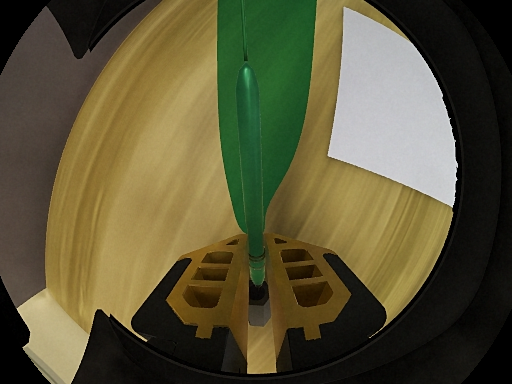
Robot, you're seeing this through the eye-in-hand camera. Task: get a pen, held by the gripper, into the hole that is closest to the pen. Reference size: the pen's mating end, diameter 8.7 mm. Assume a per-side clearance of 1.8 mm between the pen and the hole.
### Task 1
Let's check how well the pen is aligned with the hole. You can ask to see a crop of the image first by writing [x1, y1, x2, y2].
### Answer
[200, 250, 300, 350]
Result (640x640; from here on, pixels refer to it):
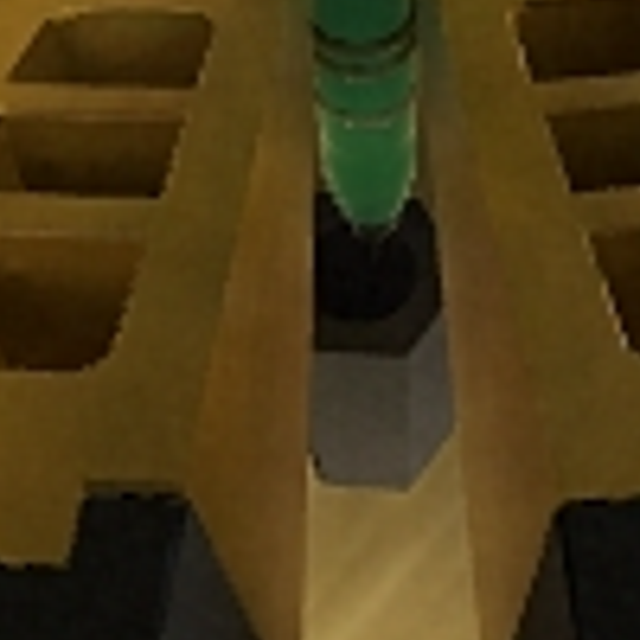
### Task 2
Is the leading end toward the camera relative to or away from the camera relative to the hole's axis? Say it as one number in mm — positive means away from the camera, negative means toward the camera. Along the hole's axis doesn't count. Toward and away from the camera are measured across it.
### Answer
+3
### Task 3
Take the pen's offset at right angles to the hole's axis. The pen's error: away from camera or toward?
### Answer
Away from the camera.
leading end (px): (374, 237)
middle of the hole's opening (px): (359, 271)
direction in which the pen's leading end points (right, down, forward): [0.04, 0.83, 0.56]
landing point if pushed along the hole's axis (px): (374, 243)
